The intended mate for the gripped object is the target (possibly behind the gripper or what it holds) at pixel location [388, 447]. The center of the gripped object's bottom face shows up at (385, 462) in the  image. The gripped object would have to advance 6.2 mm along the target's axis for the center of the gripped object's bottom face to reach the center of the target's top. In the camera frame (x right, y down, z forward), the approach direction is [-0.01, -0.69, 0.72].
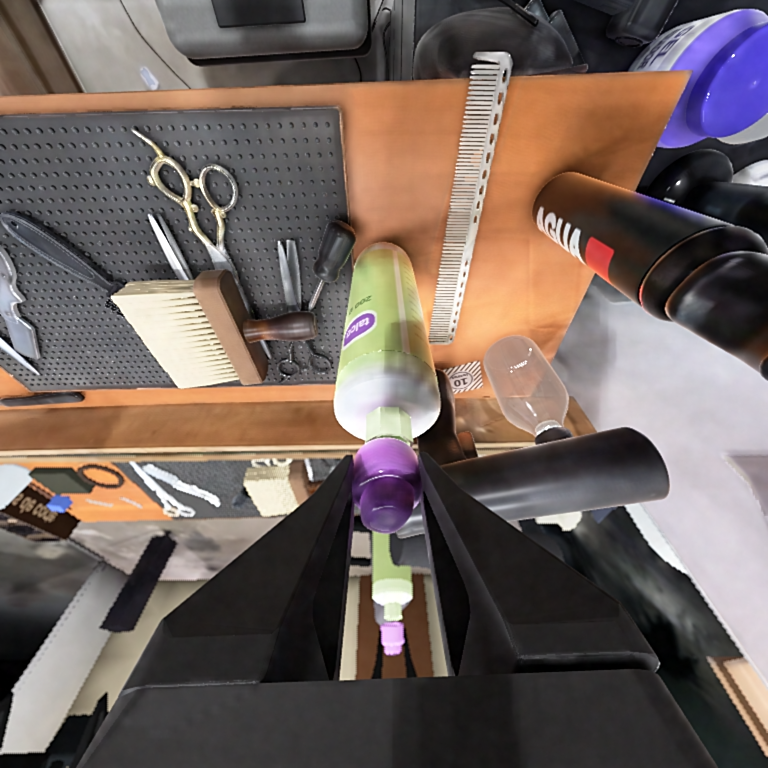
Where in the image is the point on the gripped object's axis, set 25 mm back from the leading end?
(388, 511)
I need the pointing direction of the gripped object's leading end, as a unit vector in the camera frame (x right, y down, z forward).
[-0.03, -0.45, 0.89]
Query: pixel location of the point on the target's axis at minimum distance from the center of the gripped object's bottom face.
(389, 460)
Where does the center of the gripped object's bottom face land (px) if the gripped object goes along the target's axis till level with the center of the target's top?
(385, 450)
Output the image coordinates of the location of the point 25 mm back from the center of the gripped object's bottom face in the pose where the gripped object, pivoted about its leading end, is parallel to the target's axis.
(386, 522)
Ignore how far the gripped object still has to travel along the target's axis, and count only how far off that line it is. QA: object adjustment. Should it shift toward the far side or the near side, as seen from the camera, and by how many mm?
Near side, 1.7 mm
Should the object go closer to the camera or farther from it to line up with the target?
Closer
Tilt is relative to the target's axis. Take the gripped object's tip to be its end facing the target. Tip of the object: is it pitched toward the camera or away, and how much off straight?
Away, 17°
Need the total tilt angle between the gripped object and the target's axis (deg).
17°
